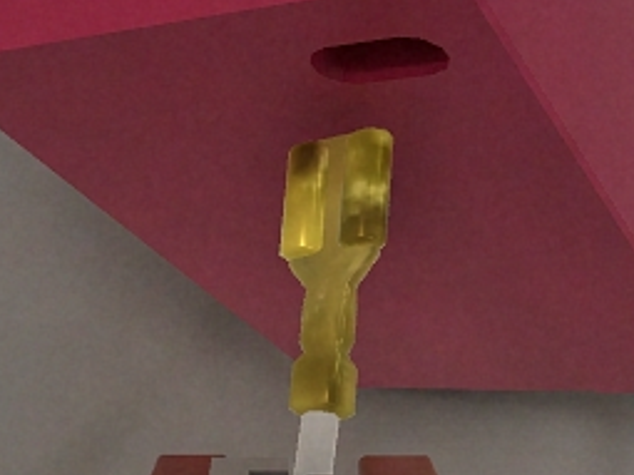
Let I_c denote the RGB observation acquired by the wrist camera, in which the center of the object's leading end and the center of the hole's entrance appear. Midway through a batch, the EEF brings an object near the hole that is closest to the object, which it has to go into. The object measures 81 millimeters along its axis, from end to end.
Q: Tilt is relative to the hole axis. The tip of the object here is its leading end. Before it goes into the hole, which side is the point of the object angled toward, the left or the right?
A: It's angled toward the left.
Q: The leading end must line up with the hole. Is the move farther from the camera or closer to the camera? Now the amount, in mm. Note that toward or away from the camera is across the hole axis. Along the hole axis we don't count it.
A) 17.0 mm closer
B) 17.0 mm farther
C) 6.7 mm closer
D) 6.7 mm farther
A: C
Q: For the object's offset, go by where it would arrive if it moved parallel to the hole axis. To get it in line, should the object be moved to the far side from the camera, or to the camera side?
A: To the camera side, 6.7 mm.
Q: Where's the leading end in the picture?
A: (340, 135)
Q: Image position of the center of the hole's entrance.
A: (378, 61)
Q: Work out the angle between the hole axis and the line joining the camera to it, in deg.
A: 59 deg
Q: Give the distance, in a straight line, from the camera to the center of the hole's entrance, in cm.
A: 8.3 cm
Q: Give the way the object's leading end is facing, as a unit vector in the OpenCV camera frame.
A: [0.05, -0.97, 0.24]
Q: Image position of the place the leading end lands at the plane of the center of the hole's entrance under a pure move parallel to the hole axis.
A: (345, 113)
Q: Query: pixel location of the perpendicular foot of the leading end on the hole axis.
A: (373, 85)
